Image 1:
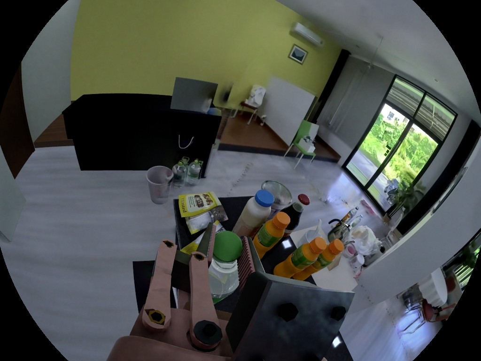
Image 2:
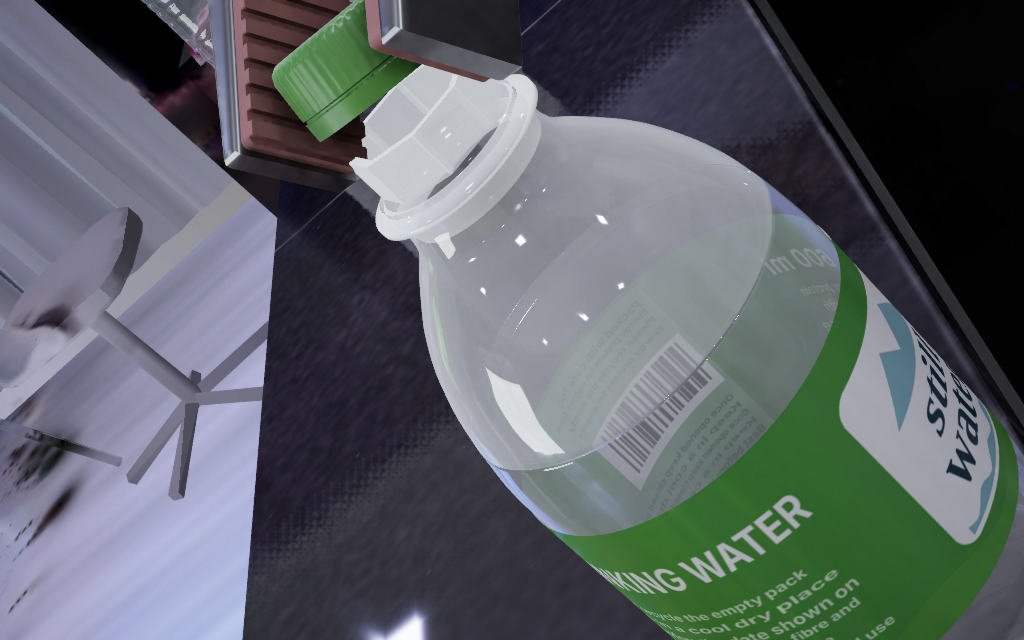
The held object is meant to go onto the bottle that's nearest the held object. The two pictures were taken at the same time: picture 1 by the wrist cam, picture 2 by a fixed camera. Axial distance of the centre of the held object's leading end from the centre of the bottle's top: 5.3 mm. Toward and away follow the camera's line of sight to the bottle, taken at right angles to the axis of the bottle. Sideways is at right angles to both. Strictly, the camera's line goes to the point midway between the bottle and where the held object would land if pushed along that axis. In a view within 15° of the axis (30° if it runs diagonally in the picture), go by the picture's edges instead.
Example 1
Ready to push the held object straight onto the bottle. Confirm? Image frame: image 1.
No. Tilt the held object's back end 8° left and 13° to the far side, pivoting on its leading end. Shift the held object 6.3 mm right. Then guide it straight on.
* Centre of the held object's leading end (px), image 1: (224,248)
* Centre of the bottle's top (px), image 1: (228,254)
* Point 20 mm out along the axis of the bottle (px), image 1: (234,244)
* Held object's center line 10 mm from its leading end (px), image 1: (226,246)
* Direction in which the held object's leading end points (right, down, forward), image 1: [-0.34, 0.52, 0.78]
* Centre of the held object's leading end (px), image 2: (400,76)
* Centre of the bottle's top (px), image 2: (404,107)
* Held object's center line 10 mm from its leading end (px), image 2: (354,19)
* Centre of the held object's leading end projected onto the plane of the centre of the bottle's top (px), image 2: (426,101)
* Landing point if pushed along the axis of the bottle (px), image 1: (222,250)
